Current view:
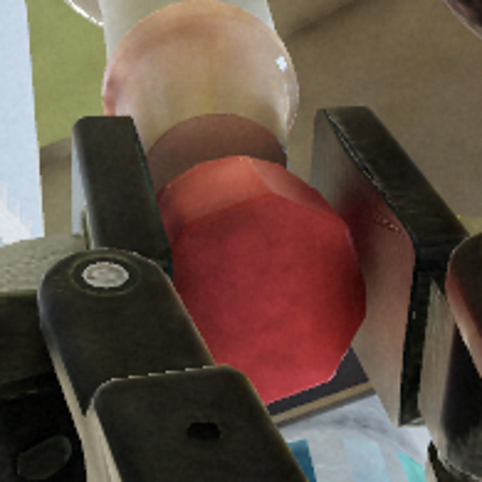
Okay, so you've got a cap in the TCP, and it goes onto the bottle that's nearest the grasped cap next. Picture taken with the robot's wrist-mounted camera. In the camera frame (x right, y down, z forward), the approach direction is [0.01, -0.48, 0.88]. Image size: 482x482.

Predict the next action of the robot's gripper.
Tilt the cap's back end 8 deg left and 13 deg away from the camera, pivoting on its leading end. Shift the cap 5 mm toward the camera. Then guide it straight on.
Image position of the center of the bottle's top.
[215, 177]
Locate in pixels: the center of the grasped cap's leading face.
[232, 255]
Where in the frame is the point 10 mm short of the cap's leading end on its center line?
[250, 288]
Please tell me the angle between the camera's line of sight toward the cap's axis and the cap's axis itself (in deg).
24 deg
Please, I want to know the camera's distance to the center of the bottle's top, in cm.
17.1 cm
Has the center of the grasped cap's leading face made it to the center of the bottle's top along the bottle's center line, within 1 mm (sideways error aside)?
No
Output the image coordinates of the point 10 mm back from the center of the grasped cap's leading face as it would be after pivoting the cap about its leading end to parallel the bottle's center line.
[241, 308]
